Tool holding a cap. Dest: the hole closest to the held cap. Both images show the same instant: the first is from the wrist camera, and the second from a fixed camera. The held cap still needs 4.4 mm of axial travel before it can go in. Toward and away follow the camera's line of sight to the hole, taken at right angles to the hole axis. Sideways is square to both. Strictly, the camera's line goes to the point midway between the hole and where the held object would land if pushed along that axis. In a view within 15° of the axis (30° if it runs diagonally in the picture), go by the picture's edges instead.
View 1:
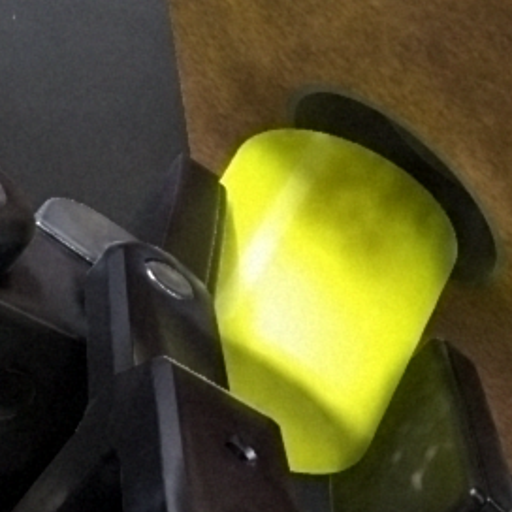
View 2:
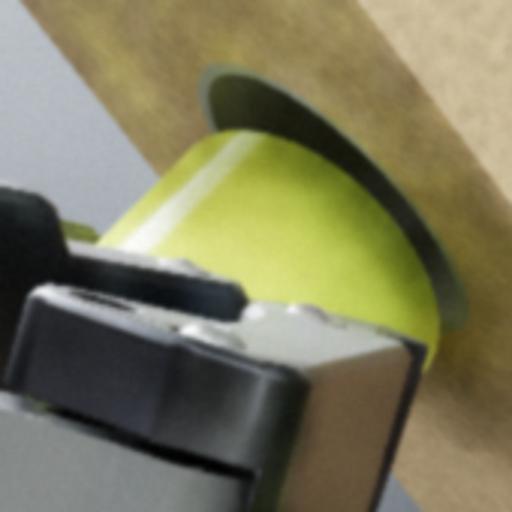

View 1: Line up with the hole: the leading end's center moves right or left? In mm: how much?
right, 2.6 mm
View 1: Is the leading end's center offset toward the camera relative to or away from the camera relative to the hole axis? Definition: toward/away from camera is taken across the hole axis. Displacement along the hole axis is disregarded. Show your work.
View 1: leading end at (344, 211), hole at (392, 189)
View 2: leading end at (307, 260), hole at (332, 199)
Let g be the gap along the axis, d the offset away from view 1's camera, and s the offset to the right in view 1
s ≈ -2.6 mm
In view 1 it looks 6.1 mm out along the axis: 0.92 g + 0.39 d = 6.1
In view 2 it looks 2.4 mm across the axis (right is positive): 0.78 d + 0.63 s = 2.4
Solving: g = 4.4 mm, d = 5.2 mm
Final answer: away
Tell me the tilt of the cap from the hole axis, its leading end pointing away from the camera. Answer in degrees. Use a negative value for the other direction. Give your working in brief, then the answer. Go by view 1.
If it were straight, the cap would be seen about 69° from end-on
It's seen about 59° from end-on
Its back end leans 69 - 59 = 10° toward the camera, so its leading end points away from the camera
Final answer: 10
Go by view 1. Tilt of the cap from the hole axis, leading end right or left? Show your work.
Leading end at (344, 211)
20 mm back along its center line: (276, 339)
If it were straight, that would be at (239, 324)
The difference has a component of 37.4 px right
At about 8.38 px/mm, that's 37.4 / 8.38 = 4.5 mm
Its back end leans asin(4.5 / 20) = 13° that way, so its leading end points left
Final answer: left
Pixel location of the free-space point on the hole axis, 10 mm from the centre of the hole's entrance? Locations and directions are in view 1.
(341, 245)
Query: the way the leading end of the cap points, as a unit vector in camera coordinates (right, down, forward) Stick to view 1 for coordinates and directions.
[0.40, -0.74, 0.55]
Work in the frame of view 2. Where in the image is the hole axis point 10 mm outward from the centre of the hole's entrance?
(260, 270)
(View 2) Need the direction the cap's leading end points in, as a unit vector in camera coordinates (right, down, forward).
[0.55, -0.59, 0.59]
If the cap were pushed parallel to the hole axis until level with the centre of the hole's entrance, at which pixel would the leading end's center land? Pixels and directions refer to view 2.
(338, 229)
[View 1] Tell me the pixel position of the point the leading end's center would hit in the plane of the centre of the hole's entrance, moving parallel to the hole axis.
(366, 187)
